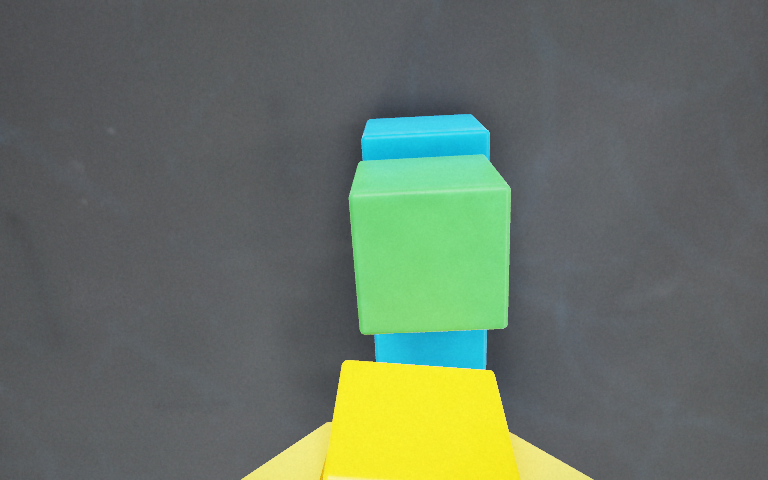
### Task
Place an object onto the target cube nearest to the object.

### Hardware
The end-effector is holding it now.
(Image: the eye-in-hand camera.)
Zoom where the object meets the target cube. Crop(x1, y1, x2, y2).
crop(260, 200, 540, 480)
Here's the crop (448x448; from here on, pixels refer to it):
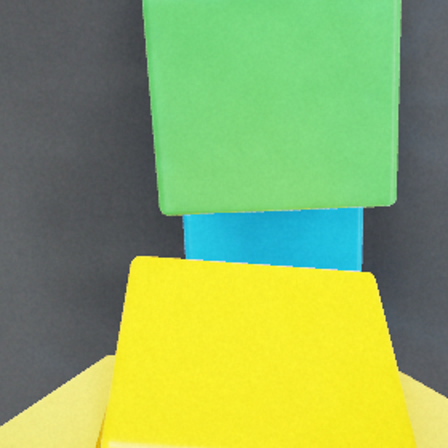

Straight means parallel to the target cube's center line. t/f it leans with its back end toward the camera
false

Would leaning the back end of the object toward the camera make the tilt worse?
No

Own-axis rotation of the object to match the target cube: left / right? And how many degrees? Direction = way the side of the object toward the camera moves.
6.3 deg left

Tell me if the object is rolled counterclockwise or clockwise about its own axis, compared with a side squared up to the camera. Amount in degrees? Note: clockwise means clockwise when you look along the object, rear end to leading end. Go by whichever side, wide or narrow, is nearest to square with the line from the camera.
5.9 deg clockwise

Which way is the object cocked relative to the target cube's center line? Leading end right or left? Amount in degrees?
1.3 deg right

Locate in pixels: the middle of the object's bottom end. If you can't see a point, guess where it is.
[243, 355]

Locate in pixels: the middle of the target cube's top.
[273, 222]

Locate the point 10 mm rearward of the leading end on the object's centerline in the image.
[244, 414]

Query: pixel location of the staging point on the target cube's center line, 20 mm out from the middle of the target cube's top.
[282, 294]

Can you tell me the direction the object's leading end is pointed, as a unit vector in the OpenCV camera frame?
[0.03, -0.40, 0.92]
